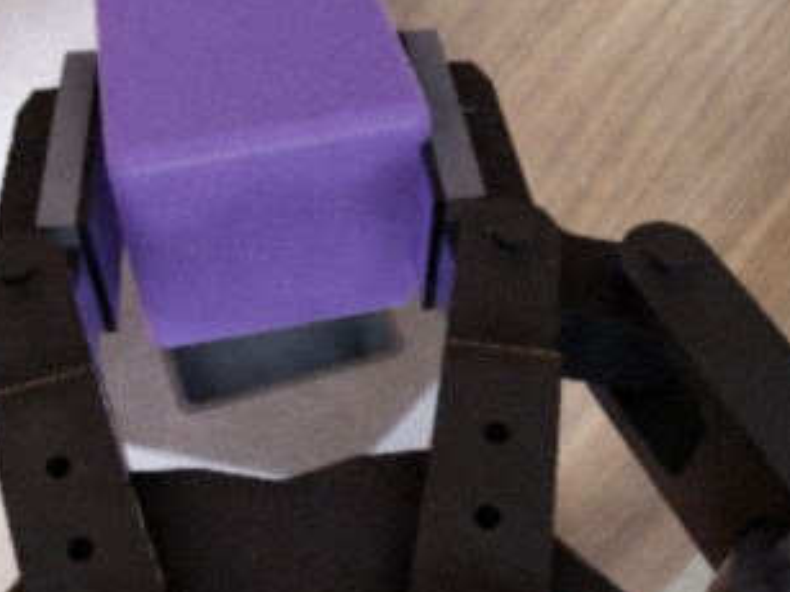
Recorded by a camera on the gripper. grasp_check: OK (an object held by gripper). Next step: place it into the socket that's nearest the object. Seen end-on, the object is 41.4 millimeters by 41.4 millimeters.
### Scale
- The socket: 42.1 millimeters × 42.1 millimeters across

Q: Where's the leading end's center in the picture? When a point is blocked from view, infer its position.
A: (262, 232)
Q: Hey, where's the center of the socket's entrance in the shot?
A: (262, 290)
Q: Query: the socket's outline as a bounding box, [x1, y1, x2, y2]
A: [138, 188, 397, 407]
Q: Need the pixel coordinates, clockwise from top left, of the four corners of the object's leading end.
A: (129, 164), (353, 128), (415, 307), (154, 355)
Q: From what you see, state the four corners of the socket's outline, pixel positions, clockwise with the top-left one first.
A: (138, 235), (327, 188), (397, 347), (187, 407)
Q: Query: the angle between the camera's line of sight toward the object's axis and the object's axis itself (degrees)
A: 40.3°
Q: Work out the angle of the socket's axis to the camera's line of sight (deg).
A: 33.7°
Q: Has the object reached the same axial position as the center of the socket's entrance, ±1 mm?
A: no
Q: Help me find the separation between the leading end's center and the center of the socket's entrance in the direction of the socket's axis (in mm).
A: 37.0 mm
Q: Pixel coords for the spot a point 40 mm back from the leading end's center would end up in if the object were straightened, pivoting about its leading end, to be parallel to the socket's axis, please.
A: (251, 53)
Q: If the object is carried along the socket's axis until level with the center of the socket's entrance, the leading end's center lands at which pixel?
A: (270, 346)
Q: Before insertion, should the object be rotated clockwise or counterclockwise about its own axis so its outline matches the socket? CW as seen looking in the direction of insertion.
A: counterclockwise
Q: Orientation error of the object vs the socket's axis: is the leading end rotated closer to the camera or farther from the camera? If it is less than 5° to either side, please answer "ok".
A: ok
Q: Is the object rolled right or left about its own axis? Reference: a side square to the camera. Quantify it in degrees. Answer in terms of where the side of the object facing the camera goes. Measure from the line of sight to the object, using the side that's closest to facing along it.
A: right, 6.5°
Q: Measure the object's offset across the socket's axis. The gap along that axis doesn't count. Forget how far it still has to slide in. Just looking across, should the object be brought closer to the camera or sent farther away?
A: farther away
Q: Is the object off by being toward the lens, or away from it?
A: Toward the lens, 13.2 mm.
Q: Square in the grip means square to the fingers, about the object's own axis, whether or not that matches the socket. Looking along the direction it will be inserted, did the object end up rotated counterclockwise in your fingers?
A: Yes
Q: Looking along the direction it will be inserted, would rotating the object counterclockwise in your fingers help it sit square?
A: No
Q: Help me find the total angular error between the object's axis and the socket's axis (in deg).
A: 3.4°
